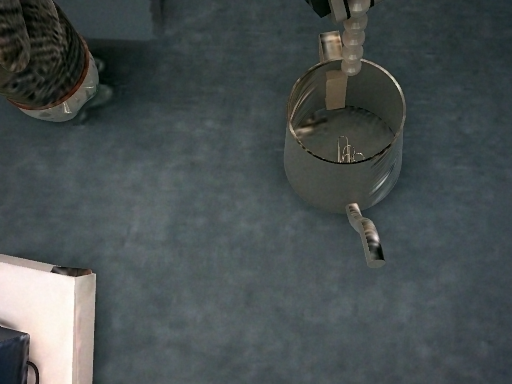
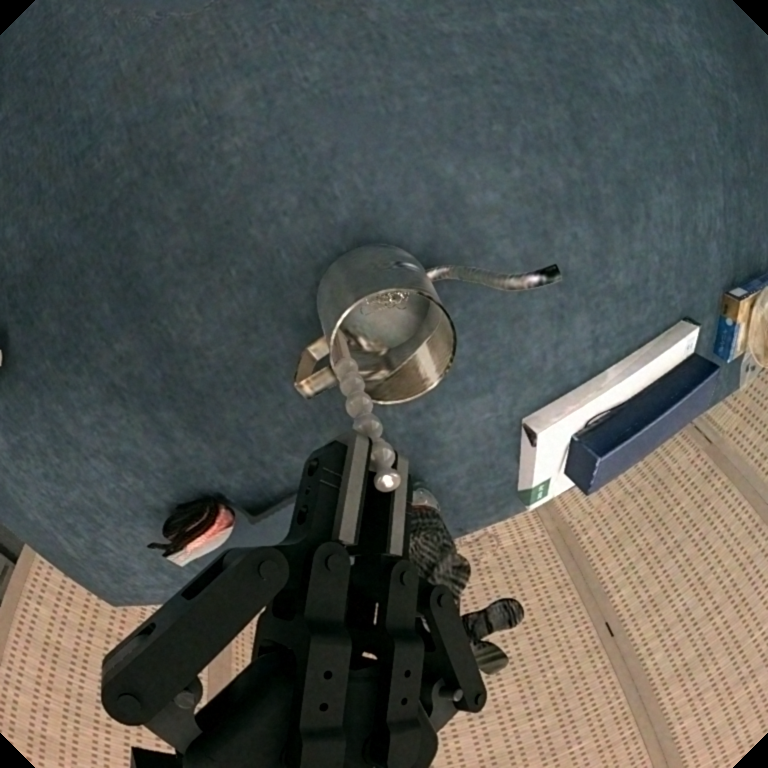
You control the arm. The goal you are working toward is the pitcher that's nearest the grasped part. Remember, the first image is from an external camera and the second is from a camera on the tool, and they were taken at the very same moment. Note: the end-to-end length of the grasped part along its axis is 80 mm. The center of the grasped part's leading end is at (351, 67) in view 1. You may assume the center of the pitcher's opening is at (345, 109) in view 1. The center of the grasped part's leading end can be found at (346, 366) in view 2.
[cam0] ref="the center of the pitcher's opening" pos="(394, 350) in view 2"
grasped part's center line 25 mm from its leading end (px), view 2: (355, 393)
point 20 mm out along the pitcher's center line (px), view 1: (346, 91)
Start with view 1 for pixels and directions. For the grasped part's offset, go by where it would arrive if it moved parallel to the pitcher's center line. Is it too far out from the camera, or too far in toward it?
Too far out from the camera, 24.9 mm.
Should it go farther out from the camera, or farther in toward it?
Farther in toward the camera, 24.9 mm.
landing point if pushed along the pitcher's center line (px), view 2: (345, 365)
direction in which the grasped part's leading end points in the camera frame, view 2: [-0.25, -0.49, 0.83]
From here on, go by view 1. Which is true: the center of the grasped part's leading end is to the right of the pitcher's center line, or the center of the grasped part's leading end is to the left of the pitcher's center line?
right
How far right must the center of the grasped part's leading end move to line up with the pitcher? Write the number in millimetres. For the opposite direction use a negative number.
-1.4
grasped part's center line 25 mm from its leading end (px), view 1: (353, 46)
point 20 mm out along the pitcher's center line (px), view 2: (402, 371)
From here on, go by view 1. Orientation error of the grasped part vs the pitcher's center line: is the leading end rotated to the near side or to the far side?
far side
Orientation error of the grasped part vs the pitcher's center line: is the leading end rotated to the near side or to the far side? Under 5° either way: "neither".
far side
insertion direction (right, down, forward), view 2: [-0.15, -0.54, 0.83]
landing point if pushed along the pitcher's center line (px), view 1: (351, 68)
